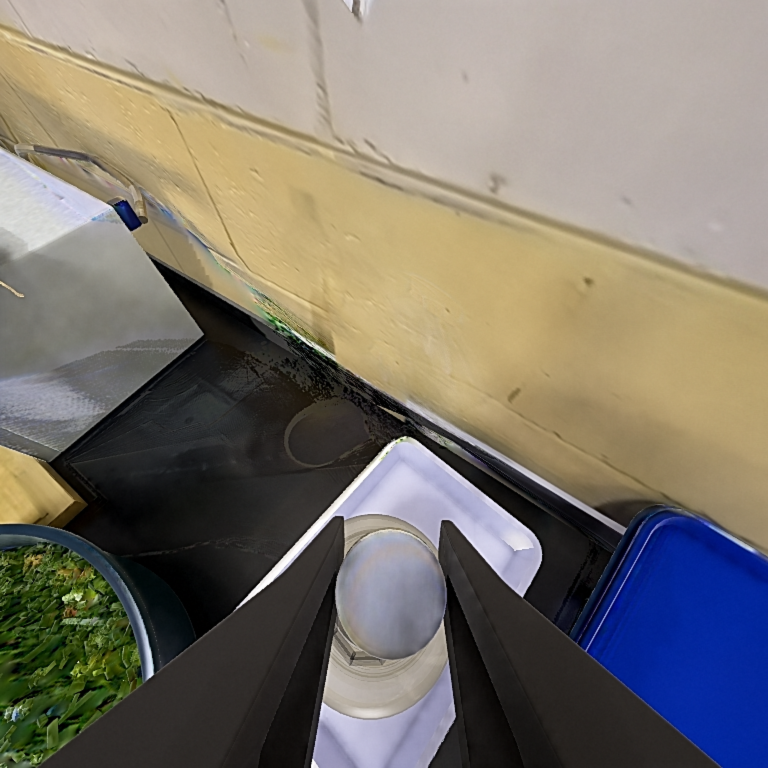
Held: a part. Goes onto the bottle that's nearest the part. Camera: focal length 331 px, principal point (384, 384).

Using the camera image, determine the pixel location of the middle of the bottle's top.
(366, 617)
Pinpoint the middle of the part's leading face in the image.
(390, 584)
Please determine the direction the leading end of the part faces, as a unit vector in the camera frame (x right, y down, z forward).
[0.01, 0.45, 0.89]
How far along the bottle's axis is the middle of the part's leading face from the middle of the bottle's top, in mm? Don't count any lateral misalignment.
Can't tell exactly from nearly end-on: about 6 to 20 mm. A look from the side would settle it.
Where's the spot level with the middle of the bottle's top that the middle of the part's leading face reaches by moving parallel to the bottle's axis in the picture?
(389, 584)
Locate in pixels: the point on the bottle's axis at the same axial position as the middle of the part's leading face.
(365, 620)
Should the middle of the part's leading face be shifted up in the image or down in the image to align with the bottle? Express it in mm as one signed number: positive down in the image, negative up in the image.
9.1
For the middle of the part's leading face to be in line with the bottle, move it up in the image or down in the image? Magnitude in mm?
down, 9.1 mm
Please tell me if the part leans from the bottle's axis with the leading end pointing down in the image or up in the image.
up
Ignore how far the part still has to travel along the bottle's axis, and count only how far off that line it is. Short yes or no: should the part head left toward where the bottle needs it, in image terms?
Yes
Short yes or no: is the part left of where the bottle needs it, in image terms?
No
